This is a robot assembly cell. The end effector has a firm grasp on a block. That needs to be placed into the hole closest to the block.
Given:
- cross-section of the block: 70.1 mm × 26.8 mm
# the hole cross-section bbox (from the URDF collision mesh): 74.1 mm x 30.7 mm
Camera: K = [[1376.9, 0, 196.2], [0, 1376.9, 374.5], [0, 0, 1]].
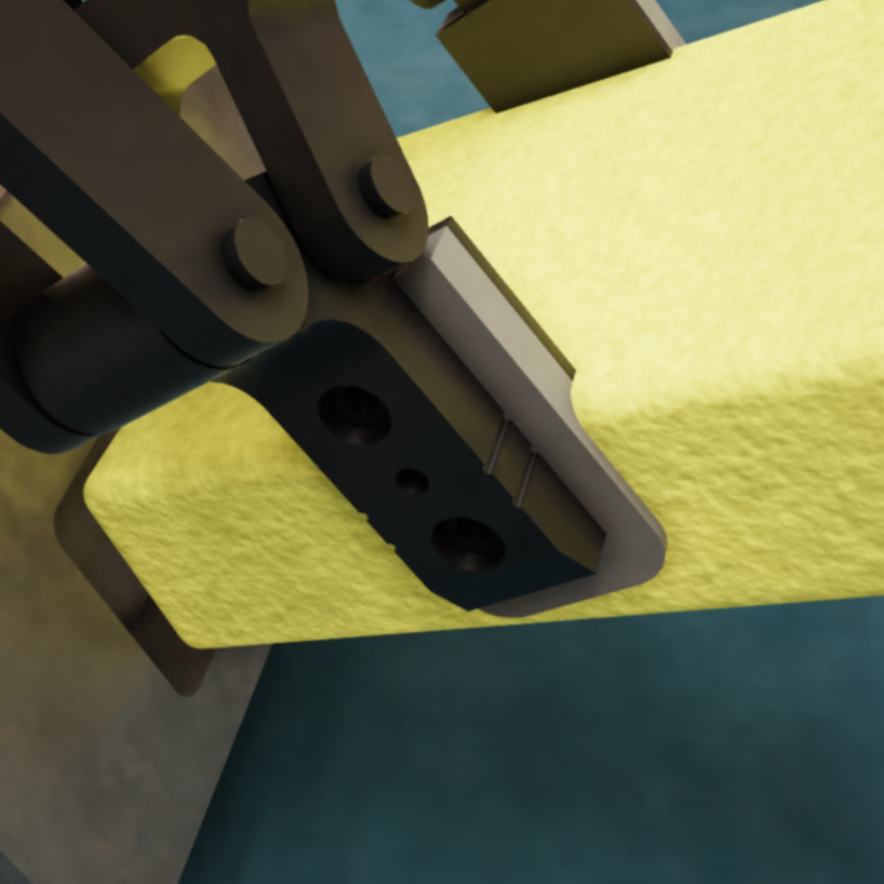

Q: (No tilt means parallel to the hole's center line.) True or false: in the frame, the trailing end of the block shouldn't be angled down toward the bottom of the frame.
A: True
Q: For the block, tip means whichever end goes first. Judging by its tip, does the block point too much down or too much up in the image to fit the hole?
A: up
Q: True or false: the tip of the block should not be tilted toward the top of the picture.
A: True
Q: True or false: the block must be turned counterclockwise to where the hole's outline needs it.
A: True
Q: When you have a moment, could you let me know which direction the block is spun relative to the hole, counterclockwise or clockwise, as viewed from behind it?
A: Clockwise
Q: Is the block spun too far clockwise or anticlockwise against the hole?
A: clockwise
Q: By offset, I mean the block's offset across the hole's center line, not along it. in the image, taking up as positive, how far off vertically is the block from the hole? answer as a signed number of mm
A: +2 mm
